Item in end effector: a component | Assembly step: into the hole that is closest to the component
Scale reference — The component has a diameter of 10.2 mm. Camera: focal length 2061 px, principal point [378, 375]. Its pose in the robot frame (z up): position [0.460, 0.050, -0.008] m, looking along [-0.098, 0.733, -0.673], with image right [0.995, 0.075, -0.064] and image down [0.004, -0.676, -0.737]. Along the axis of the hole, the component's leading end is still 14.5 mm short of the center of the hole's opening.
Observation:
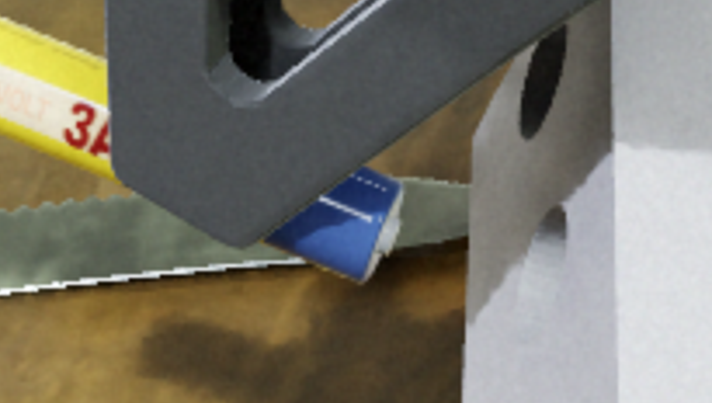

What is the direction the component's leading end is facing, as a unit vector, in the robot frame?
[0.92, -0.25, -0.29]
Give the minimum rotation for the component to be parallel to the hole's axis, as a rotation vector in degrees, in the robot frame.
[7, 4, 18]
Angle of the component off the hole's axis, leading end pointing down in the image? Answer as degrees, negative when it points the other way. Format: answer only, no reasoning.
8
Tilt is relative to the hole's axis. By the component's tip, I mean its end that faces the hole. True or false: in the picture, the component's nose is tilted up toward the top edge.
False
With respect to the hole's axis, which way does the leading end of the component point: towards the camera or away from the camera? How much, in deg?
Towards, 17°
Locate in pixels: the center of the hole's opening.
[540, 274]
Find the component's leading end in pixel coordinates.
[393, 238]
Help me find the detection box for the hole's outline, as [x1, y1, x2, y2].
[515, 204, 567, 344]
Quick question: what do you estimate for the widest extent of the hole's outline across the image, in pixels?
144 px
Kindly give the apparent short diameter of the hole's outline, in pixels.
40 px
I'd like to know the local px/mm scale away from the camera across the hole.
3.0
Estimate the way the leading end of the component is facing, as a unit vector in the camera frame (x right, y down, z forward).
[0.92, 0.38, -0.08]
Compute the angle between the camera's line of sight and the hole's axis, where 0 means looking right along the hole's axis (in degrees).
74°
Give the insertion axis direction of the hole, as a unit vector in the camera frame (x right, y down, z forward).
[0.95, 0.22, 0.21]
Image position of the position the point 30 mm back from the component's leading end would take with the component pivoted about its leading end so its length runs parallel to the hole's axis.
[73, 158]
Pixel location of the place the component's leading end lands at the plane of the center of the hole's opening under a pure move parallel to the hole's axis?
[540, 274]
